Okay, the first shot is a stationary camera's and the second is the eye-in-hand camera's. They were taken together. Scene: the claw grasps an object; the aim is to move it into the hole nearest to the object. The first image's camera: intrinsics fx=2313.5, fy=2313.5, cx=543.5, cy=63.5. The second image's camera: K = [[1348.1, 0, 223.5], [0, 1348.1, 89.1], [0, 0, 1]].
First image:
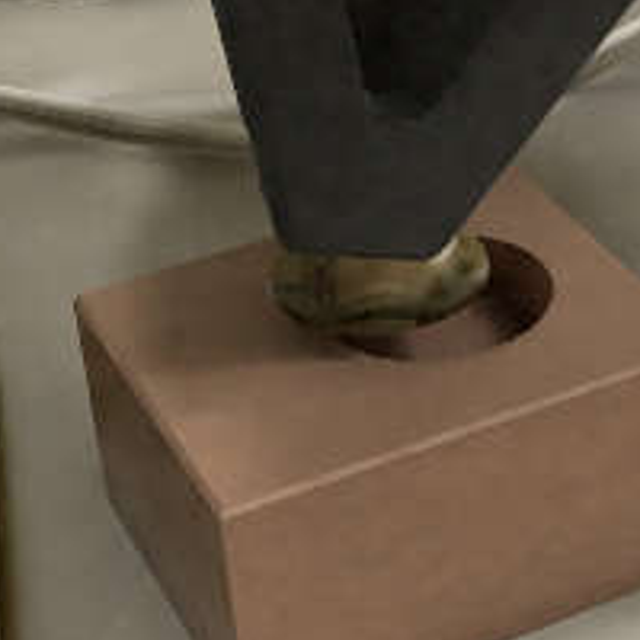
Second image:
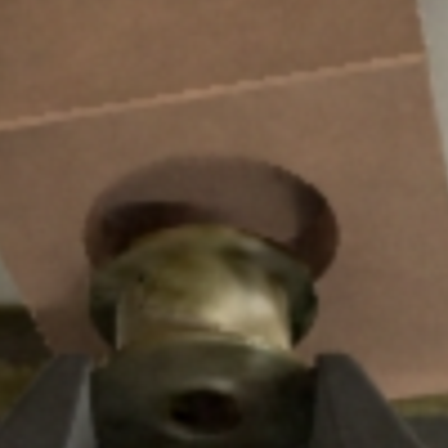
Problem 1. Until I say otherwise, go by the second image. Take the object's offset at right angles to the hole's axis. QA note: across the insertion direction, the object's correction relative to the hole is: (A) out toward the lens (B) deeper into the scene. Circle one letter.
A
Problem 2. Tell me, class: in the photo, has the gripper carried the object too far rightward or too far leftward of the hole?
It has carried it too far leftward.
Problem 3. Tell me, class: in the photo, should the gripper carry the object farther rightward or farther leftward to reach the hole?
It should carry it farther rightward.
